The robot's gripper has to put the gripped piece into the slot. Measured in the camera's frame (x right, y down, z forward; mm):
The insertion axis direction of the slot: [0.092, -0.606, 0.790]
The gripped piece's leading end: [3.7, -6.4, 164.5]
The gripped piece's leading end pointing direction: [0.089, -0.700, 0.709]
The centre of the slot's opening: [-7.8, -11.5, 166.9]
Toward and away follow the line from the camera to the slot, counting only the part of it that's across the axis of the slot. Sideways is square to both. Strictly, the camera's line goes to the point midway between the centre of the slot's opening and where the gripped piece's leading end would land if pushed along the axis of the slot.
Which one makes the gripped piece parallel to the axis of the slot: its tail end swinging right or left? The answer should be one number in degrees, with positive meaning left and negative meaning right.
1.3
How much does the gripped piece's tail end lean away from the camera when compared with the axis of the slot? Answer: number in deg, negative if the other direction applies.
7.0
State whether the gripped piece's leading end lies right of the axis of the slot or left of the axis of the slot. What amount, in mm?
right, 12 mm
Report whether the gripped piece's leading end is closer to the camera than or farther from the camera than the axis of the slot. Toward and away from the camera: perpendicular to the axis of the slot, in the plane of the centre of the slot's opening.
farther
